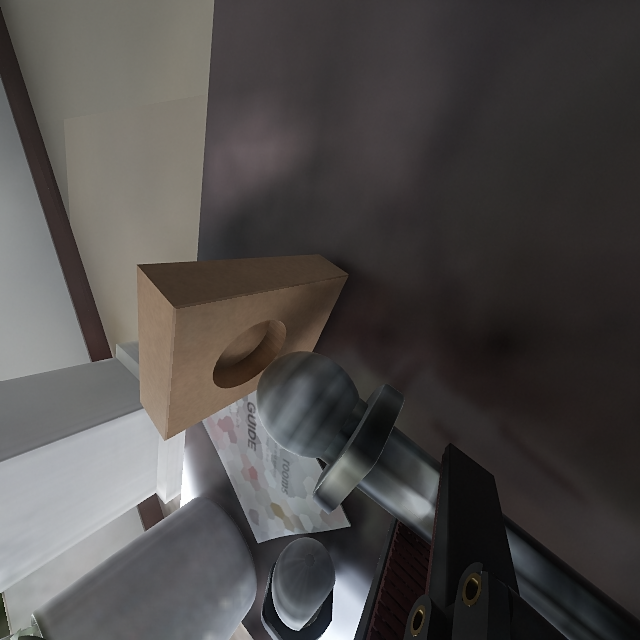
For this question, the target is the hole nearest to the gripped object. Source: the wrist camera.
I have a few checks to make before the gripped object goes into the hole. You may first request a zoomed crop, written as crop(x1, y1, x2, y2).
crop(130, 290, 480, 640)
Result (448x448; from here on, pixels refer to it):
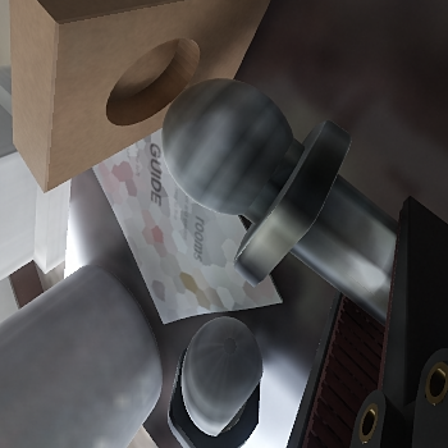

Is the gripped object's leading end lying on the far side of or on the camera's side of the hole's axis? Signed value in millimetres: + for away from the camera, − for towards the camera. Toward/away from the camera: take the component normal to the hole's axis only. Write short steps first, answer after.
Leading end at [176, 101], hole at [157, 83]
Gap along the axis ≈ 9.1 mm
Pushed straight in, it lands at [164, 88]
Its miss has a component of 9.0 px away from the camera
Scale that way ≈ 0.99 px/mm
Offset = 9.0 / 0.99 = 9.1 mm
Final answer: 9.1

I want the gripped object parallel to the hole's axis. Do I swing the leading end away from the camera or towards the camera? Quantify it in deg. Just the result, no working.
Away, 7 degrees

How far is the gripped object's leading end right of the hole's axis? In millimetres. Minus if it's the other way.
0.6

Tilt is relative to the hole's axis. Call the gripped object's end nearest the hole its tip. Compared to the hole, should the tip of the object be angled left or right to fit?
Right.
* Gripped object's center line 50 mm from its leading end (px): [262, 169]
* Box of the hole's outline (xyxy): [105, 38, 199, 125]
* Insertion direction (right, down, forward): [-0.71, -0.58, 0.39]
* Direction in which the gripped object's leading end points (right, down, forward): [-0.80, -0.55, 0.25]
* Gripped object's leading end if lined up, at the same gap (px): [170, 96]
